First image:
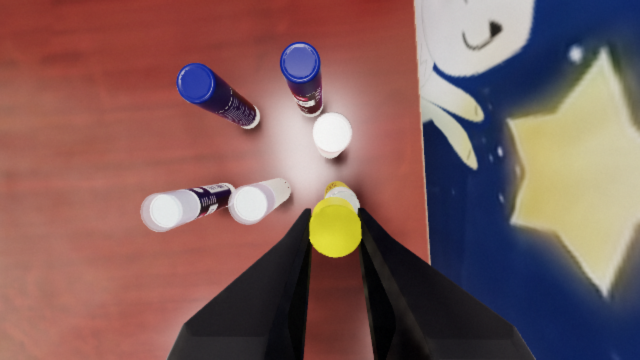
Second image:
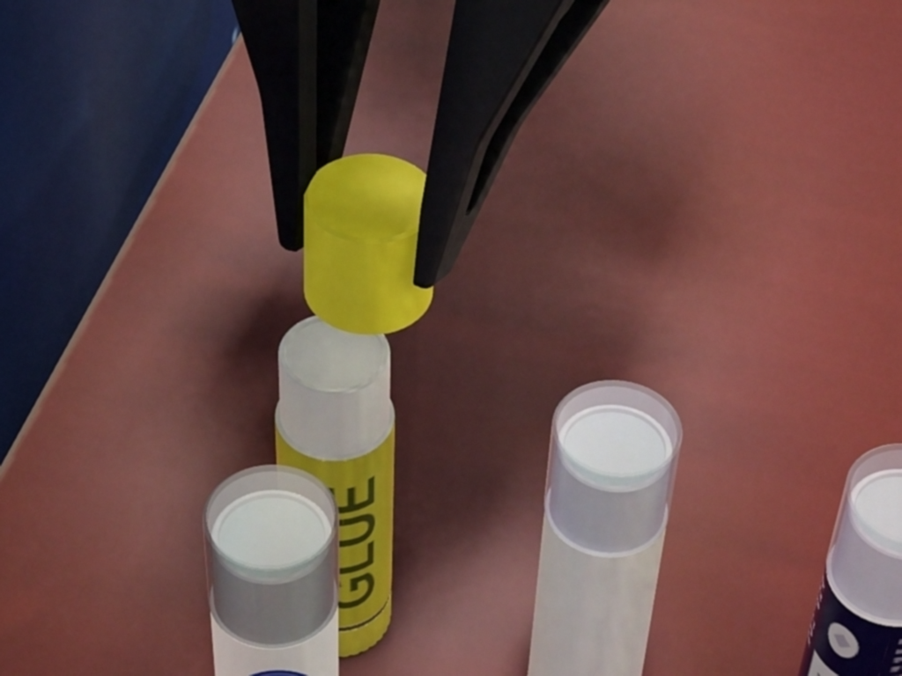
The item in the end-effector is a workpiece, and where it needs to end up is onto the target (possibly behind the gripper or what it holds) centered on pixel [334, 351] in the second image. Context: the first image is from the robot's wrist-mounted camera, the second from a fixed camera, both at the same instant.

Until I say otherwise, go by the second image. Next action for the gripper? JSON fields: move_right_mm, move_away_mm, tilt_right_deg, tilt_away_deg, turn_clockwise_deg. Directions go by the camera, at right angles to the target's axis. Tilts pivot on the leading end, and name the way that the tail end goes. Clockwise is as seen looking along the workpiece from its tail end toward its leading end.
{"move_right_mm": -6.7, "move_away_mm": -0.1, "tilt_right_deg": -1, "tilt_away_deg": -1, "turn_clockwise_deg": 0}
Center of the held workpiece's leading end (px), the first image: [333, 218]
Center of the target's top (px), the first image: [342, 208]
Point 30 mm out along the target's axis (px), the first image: [346, 218]
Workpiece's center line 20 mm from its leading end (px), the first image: [335, 228]
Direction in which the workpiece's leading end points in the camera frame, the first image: [0.04, -0.08, 1.00]
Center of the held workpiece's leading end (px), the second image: [368, 289]
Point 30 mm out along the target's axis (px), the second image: [333, 244]
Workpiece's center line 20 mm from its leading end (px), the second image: [370, 214]
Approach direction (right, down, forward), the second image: [-0.03, 0.69, 0.72]
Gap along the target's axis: 17 mm
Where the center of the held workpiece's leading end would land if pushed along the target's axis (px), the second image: [367, 351]
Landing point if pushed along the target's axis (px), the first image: [333, 212]
